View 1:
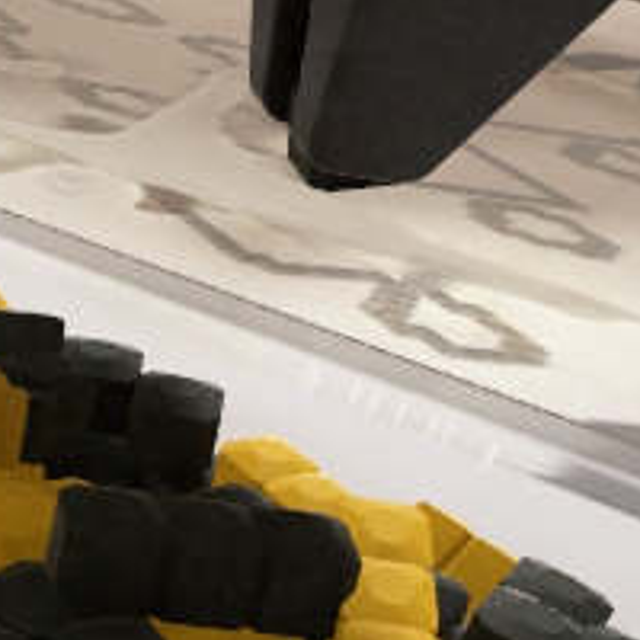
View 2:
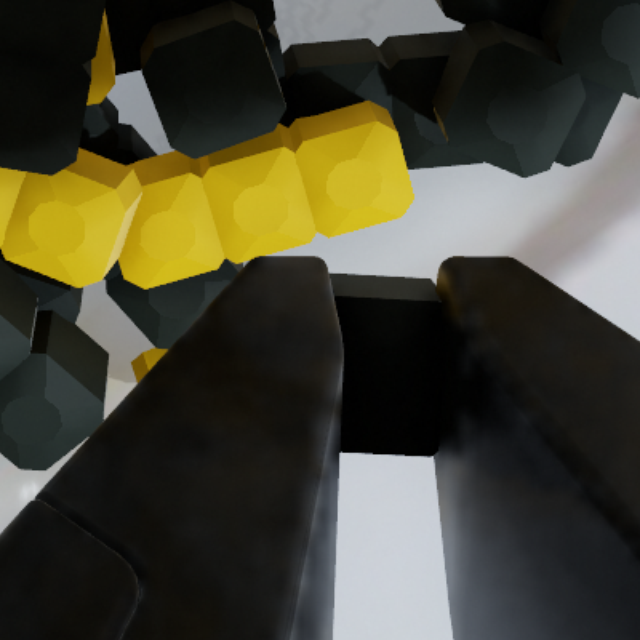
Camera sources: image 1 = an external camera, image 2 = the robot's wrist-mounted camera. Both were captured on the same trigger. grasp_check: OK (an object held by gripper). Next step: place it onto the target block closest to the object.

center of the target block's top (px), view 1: [316, 486]
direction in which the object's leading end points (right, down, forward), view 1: [0.03, 0.87, 0.48]
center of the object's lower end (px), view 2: [373, 349]
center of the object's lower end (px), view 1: [347, 166]
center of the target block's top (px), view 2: [262, 210]
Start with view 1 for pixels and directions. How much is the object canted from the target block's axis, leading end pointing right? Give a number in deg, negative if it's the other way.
8
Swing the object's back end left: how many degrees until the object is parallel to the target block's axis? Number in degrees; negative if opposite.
-8
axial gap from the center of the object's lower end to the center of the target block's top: 28.4 mm
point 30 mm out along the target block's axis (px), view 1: [389, 168]
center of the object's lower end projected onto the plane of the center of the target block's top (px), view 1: [282, 463]
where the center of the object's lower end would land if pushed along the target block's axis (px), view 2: [321, 186]
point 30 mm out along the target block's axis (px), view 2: [302, 389]
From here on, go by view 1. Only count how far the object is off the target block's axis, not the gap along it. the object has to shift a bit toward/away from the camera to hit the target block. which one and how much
toward, 2.9 mm
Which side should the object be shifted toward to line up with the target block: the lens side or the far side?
the lens side
